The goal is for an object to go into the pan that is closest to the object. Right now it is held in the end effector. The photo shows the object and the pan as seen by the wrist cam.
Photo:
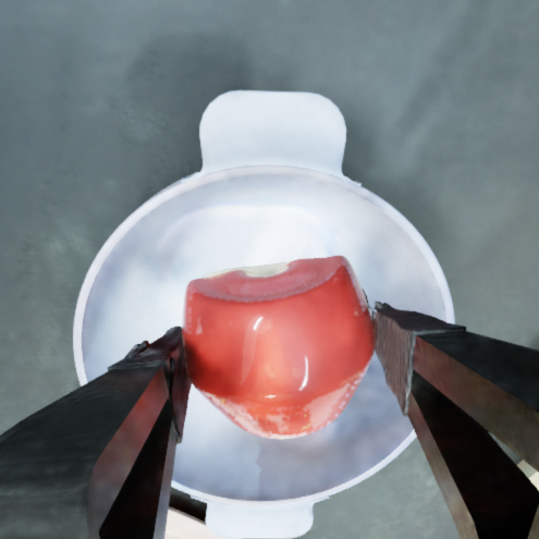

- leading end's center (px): (278, 340)
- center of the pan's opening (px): (266, 359)
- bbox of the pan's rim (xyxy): [81, 174, 447, 501]
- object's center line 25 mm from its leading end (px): (287, 392)
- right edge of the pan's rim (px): (448, 340)
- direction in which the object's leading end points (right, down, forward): [-0.06, -0.45, 0.89]
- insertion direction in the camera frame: [-0.03, -0.39, 0.92]
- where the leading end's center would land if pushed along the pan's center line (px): (275, 319)
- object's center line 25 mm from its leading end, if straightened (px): (284, 386)
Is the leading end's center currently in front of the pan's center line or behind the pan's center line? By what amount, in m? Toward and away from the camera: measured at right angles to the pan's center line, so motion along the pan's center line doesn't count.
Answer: in front, 0.013 m
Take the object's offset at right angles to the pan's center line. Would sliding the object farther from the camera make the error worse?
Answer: No
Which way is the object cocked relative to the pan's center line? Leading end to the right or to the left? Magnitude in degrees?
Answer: left, 1.4 deg
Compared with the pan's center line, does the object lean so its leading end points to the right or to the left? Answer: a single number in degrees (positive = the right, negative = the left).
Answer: -1.4
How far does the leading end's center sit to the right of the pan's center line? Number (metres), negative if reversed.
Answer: 0.004
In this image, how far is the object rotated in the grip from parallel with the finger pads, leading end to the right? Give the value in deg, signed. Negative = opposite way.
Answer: -1.2
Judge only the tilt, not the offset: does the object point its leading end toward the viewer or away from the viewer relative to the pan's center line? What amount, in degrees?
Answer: toward, 4.1 deg
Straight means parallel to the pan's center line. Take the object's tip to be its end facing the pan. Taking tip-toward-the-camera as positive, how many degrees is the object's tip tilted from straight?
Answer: 4.1 degrees
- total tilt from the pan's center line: 4.4 deg
